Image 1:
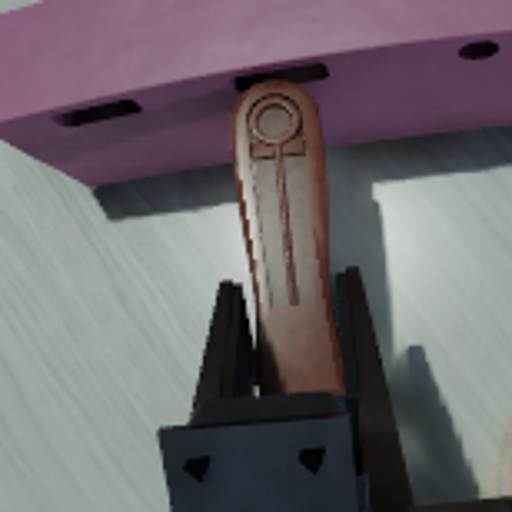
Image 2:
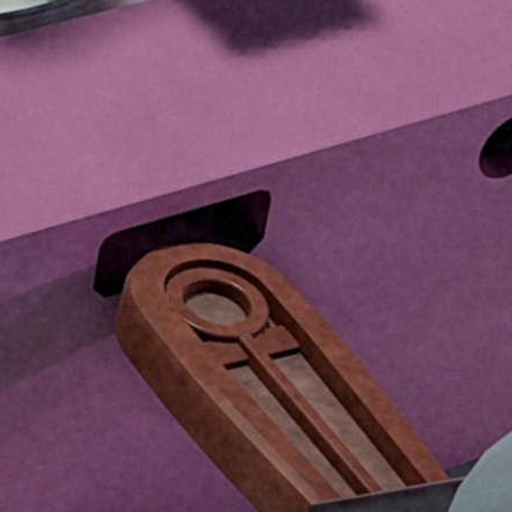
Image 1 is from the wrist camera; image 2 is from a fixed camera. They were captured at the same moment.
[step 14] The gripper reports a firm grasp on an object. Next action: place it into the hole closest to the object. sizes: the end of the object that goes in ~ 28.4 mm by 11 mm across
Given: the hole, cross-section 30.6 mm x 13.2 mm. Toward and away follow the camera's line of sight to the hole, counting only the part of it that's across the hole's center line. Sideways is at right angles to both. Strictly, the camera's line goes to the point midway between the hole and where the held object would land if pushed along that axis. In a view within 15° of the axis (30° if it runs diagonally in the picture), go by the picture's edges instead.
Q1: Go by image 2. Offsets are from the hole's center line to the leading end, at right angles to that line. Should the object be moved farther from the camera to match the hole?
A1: No
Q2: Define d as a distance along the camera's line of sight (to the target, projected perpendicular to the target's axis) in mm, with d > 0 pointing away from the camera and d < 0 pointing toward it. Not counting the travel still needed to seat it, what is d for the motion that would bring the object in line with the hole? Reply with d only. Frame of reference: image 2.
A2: -0.7
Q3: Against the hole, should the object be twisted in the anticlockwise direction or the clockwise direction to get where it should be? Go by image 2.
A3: anticlockwise
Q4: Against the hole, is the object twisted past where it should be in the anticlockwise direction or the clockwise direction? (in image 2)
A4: clockwise
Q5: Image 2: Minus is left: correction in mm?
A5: 4.4 mm
